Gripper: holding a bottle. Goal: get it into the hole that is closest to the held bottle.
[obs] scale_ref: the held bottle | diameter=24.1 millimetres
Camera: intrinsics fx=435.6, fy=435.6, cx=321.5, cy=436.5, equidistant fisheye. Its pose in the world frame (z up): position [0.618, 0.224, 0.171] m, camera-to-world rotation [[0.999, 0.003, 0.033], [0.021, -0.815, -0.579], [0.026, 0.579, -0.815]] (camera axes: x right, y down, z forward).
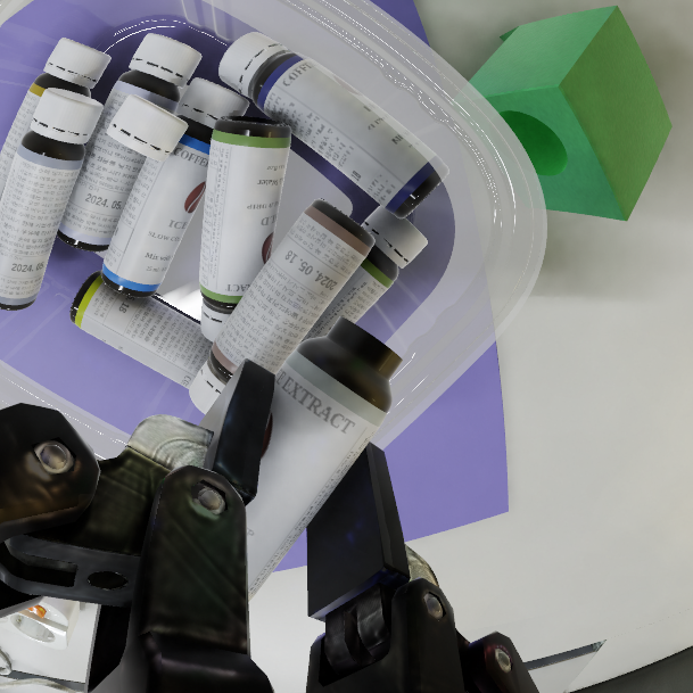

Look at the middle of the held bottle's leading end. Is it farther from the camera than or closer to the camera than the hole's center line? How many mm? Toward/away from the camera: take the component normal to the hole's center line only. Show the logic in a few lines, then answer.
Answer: Leading end at (371, 338), hole at (527, 144)
Gap along the axis ≈ 76.1 mm
Pushed straight in, it lands at (537, 107)
Its miss has a component of 36.0 px closer to the camera
Scale that way ≈ 2.17 px/mm
Offset = 36.0 / 2.17 = 16.6 mm
So: closer, 16.6 mm
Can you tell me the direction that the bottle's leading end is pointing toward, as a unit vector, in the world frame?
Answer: [0.56, 0.77, -0.31]
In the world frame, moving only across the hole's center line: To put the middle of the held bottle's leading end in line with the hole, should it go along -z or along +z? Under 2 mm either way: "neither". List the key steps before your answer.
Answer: Move right ≈ 3.6 mm, along [0.82, -0.46, 0.34]
Move farther from the camera ≈ 16.6 mm, along [0.11, -0.46, -0.88]
z: 3.6 × 0.34 + 16.6 × -0.88 = -13.4 mm
So: -z
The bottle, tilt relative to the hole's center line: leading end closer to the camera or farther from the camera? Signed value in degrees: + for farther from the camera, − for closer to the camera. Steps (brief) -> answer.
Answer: If it were straight, the bottle would be seen about 84° from end-on
It's seen about 86° from end-on
Its back end leans 86 - 84 = 2° farther from the camera, so its leading end points closer to the camera
So: -2
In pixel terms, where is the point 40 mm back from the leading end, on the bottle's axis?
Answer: (265, 490)
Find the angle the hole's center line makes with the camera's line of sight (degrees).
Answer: 52 degrees
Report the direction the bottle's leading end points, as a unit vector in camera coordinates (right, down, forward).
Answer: [0.57, -0.80, -0.17]
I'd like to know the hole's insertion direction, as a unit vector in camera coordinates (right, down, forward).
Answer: [0.57, -0.81, -0.15]
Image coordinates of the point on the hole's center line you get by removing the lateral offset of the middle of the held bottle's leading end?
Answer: (380, 353)
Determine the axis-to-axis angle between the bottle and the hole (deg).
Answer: 1 degree
